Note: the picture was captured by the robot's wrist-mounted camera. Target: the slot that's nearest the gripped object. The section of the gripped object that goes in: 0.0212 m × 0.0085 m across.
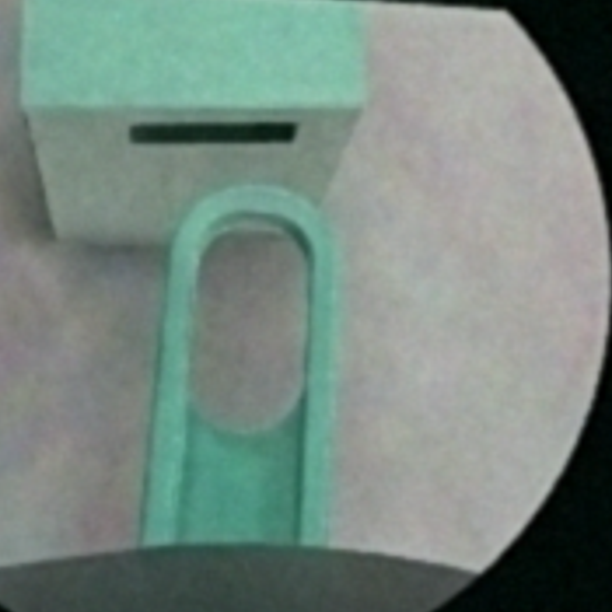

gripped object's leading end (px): (258, 190)
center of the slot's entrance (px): (213, 133)
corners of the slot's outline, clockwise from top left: (129, 124), (300, 122), (293, 142), (130, 144)
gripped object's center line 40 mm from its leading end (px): (234, 529)
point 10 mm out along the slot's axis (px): (215, 207)
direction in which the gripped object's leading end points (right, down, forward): [0.06, -0.93, 0.35]
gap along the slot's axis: 10.1 mm
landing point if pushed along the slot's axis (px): (255, 112)
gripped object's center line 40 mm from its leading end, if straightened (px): (269, 529)

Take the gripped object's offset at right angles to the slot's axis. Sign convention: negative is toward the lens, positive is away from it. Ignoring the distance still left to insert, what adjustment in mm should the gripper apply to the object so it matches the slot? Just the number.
8.9

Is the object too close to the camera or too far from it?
Too close

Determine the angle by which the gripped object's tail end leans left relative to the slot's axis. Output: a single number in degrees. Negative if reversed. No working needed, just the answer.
5.7
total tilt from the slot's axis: 5.7°
